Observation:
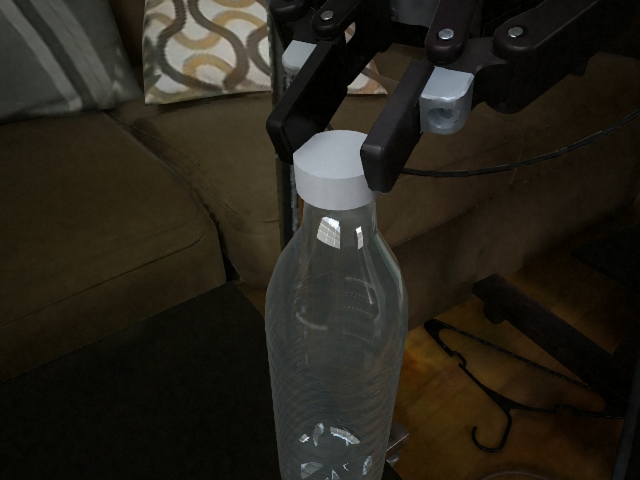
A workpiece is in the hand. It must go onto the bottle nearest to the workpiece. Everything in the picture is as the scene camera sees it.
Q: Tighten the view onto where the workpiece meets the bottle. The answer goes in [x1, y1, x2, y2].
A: [280, 120, 420, 260]
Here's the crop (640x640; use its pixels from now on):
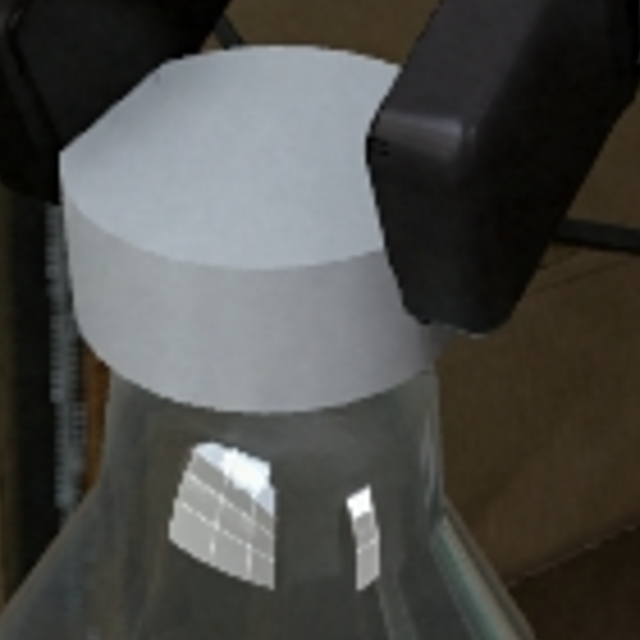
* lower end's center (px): (271, 289)
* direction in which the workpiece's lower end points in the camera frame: [0.05, 0.74, 0.67]
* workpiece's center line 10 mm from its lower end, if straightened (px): (276, 165)
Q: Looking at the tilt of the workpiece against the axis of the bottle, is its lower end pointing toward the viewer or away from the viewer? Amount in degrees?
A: away, 7°
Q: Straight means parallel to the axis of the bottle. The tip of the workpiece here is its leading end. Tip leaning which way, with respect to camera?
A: Away from the camera.
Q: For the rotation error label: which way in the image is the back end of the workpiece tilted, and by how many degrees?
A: Left, 3°
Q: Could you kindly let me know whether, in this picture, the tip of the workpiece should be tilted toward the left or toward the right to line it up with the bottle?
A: The tip should be tilted toward the left.
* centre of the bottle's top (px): (274, 370)
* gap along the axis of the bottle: 7.1 mm
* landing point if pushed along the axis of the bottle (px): (268, 371)
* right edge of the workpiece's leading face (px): (471, 287)
